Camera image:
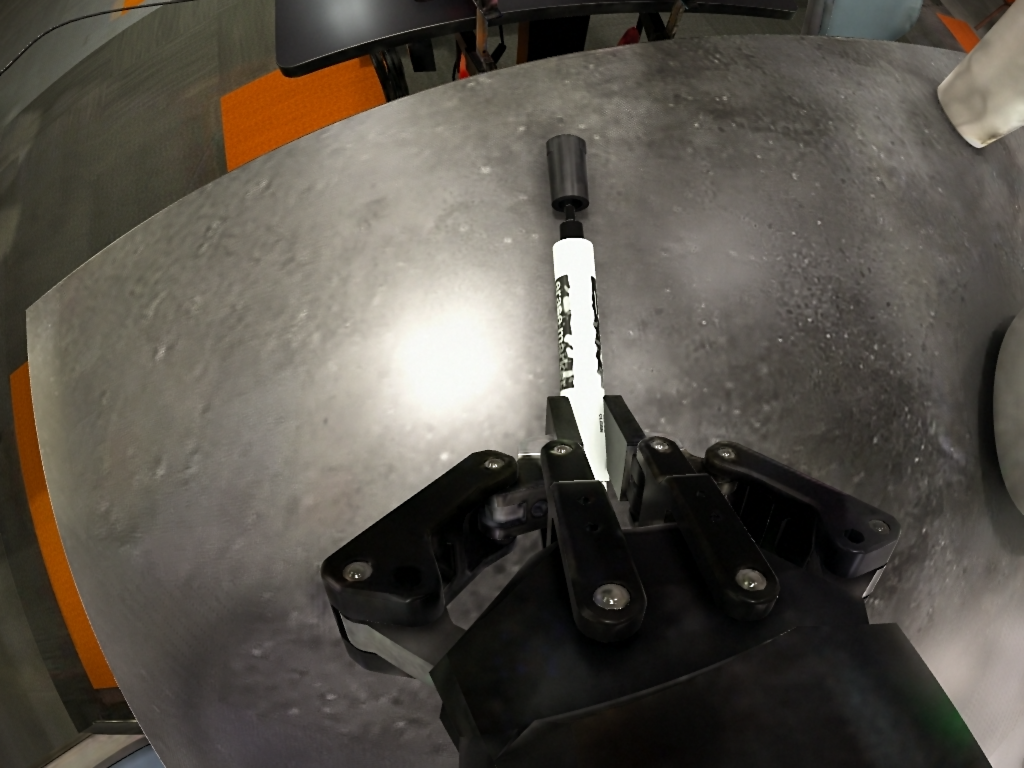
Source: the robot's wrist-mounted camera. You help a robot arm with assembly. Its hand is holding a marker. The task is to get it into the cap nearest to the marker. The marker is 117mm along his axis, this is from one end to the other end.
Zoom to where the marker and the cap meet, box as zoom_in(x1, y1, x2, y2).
zoom_in(530, 150, 650, 270)
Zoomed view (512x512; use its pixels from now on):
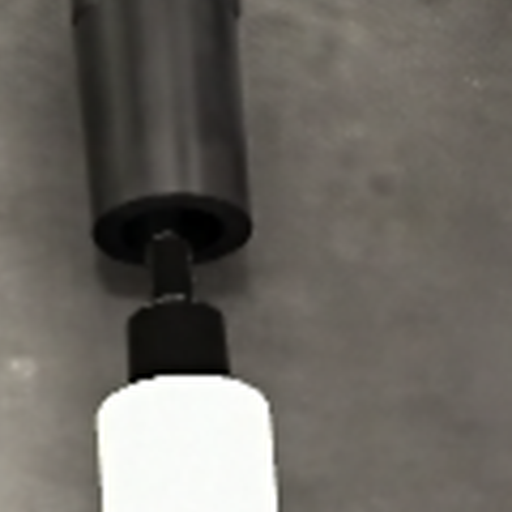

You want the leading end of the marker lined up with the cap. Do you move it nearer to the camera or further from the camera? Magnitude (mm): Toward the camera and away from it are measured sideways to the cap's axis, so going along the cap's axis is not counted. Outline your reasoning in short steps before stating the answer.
Leading end at (167, 230), cap at (172, 231)
Gap along the axis ≈ 2.5 mm
Pushed straight in, it lands at (165, 207)
Its miss has a component of 24.5 px nearer to the camera
Scale that way ≈ 4.71 px/mm
Offset = 24.5 / 4.71 = 5.2 mm
So: further, 5.2 mm

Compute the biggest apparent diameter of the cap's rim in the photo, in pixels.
105 px

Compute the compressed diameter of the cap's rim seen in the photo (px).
48 px

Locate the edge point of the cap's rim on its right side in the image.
(225, 228)

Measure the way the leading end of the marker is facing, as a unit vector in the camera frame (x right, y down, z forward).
[-0.02, -0.98, 0.21]

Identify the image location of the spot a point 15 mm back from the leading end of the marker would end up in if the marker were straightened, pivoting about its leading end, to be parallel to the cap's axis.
(177, 368)
